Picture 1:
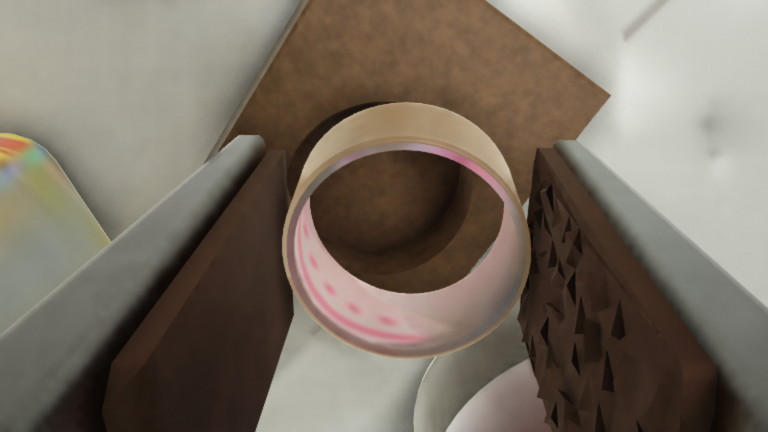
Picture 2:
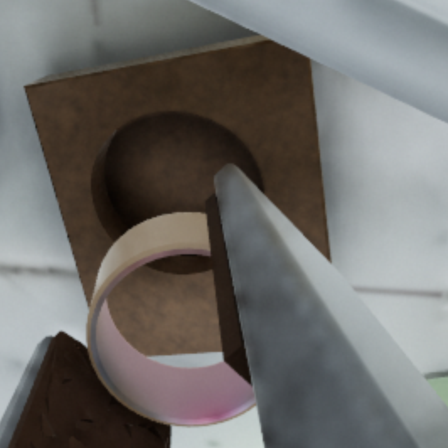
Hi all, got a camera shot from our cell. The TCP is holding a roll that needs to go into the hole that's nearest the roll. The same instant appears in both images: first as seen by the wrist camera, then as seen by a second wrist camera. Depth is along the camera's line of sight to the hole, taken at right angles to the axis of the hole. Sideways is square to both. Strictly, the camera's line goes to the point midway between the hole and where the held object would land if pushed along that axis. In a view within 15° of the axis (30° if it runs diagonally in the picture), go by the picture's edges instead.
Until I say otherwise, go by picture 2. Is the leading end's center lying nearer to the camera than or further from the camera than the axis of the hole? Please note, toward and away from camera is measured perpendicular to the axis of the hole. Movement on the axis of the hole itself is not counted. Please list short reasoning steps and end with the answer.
Picture 2: leading end at (188, 295), hole at (175, 195)
Picture 1: leading end at (405, 209), hole at (380, 194)
Let g be the gap along the axis, d the offset away from picture 2's camera, and s the offset to the right in picture 2
s ≈ 10.1 mm
In picture 2 it looks 13.9 mm out along the axis: 0.38 g + 0.92 d - 0.09 s = 13.9
In picture 1 it looks 3.2 mm out along the axis: 0.43 g - 0.1 d - 0.9 s = 3.2
Solving: g = 29.5 mm, d = 3.9 mm
So: further
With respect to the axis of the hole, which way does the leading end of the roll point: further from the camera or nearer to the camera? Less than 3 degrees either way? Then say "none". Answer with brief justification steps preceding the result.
Leading end at (188, 295)
10 mm back along its center line: (188, 320)
If it were straight, that would be at (178, 324)
The difference has a component of 7.7 px nearer to the camera
At about 5.27 px/mm, that's 7.7 / 5.27 = 1.5 mm
Its tail end leans asin(1.5 / 10) = 9° that way, so its leading end points further from the camera
So: further
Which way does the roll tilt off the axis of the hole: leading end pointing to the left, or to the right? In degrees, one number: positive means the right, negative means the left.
-7
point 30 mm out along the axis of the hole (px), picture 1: (406, 274)
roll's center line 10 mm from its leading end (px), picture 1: (404, 238)
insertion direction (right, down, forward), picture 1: [-0.14, -0.44, 0.89]
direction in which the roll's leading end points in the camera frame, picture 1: [0.04, -0.39, 0.92]
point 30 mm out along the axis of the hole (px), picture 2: (142, 254)
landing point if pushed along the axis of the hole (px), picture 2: (211, 230)
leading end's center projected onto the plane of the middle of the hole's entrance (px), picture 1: (378, 142)
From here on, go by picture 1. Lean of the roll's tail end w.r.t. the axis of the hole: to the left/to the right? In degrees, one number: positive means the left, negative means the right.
9
